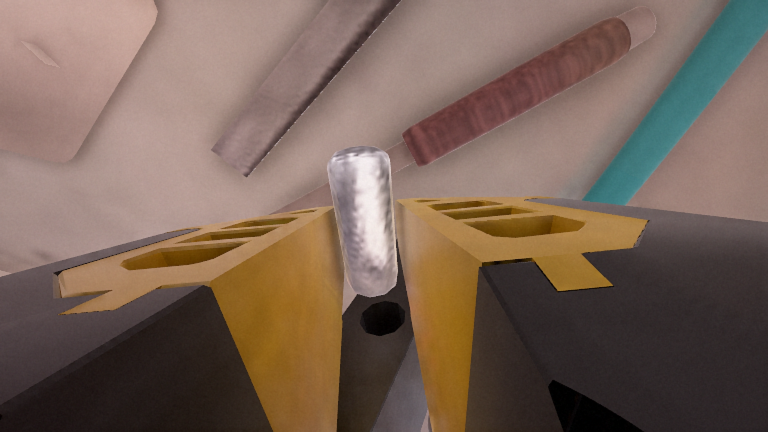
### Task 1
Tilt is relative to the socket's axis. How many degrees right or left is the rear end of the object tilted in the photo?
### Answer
4° right.
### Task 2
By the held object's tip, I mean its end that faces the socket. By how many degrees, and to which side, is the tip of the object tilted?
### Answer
4° to the left
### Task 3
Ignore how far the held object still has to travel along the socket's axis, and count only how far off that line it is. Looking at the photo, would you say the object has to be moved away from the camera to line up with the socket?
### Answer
Yes
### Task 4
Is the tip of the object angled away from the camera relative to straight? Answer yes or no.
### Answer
yes
